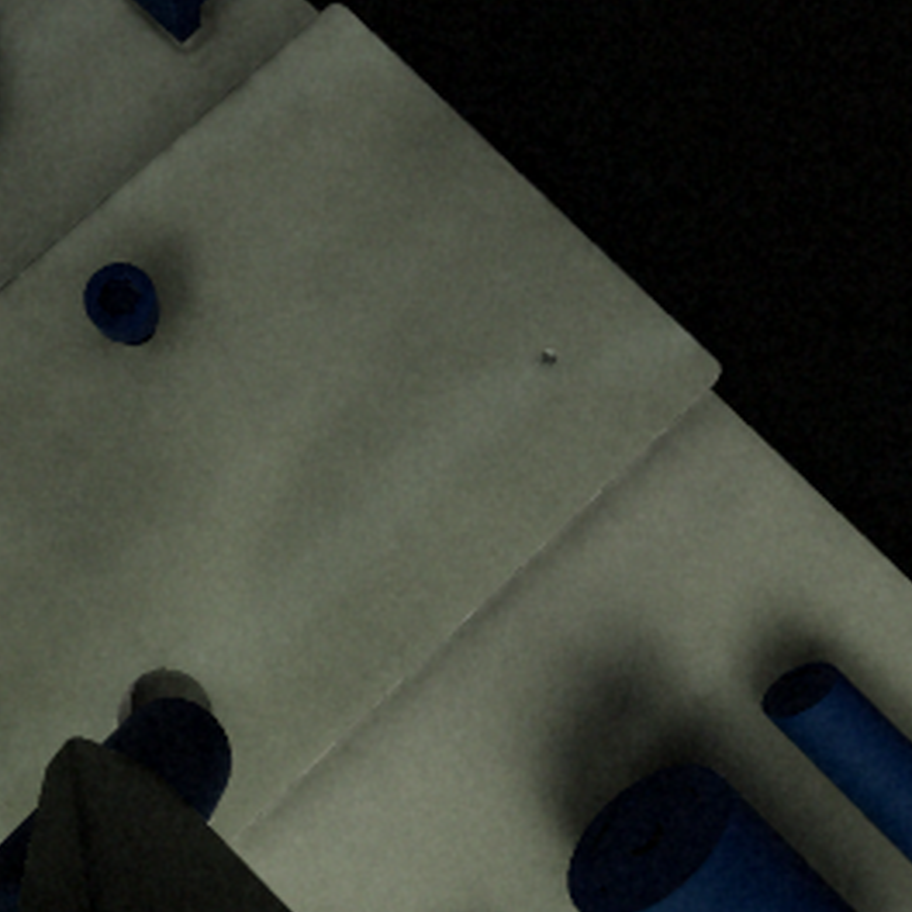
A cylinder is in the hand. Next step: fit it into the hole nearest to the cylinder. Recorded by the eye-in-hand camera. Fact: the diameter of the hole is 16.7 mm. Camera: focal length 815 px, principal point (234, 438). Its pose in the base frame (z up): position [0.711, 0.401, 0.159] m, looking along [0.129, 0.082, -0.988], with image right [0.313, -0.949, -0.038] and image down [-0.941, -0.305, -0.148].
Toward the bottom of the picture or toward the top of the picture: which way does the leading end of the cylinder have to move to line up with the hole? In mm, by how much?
Down, 1.4 mm

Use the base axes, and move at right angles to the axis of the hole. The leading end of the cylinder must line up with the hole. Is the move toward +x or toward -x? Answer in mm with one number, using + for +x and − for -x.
-3.0

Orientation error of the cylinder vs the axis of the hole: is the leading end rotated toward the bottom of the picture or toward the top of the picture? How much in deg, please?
Up, 8°

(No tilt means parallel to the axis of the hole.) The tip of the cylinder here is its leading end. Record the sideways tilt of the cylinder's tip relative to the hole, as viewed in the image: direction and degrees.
Right, 9°

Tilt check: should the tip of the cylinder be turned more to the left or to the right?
left

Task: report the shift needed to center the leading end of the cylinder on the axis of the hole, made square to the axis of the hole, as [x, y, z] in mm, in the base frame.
[-3.0, 4.8, 0.0]

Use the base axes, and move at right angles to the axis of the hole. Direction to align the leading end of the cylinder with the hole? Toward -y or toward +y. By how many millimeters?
+y, 4.8 mm

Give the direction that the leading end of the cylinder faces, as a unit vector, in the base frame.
[0.18, -0.11, -0.98]

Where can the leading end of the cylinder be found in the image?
(174, 755)

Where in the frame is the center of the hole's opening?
(165, 717)

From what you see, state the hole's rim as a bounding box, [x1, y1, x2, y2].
[118, 668, 211, 766]

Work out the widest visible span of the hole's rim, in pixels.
98 px

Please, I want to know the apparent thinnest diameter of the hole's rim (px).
93 px

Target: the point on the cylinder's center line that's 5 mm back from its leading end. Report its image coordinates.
(164, 769)

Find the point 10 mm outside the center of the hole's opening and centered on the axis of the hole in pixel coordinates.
(157, 728)

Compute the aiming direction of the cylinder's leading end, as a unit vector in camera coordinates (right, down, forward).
[0.20, 0.01, 0.98]

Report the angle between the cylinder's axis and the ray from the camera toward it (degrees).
26°

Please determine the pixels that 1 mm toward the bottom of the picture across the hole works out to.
5.8

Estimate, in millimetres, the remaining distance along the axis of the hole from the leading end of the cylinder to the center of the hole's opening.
Can't tell exactly from nearly end-on: roughly 32 to 49 mm. A side view would help.

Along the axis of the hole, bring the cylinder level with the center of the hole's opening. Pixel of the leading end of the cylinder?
(196, 709)

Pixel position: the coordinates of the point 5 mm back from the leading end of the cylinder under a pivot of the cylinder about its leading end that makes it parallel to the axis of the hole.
(170, 764)
